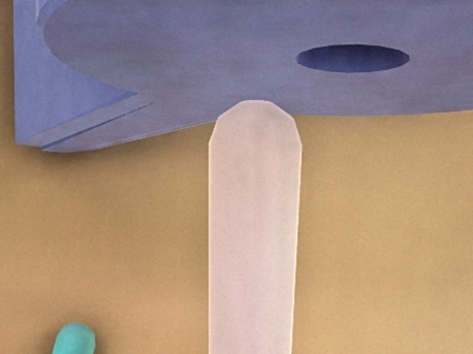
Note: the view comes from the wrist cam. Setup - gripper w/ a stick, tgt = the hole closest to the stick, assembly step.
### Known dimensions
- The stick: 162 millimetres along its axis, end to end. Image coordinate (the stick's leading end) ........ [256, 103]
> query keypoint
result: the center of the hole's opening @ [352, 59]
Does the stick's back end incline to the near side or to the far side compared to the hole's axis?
Far side
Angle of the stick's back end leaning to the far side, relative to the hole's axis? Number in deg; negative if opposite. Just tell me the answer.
+22
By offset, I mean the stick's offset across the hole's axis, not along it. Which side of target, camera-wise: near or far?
Near.
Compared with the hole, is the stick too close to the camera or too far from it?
Too close
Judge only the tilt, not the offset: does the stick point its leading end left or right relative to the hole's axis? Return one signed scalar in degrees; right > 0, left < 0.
+1
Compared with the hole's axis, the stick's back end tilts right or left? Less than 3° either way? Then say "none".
none
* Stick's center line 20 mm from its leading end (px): [252, 327]
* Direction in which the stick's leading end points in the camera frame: [0.02, -0.87, -0.50]
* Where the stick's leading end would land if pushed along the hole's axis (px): [257, 42]
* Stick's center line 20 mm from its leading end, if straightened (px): [250, 349]
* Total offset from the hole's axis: 9.4 mm
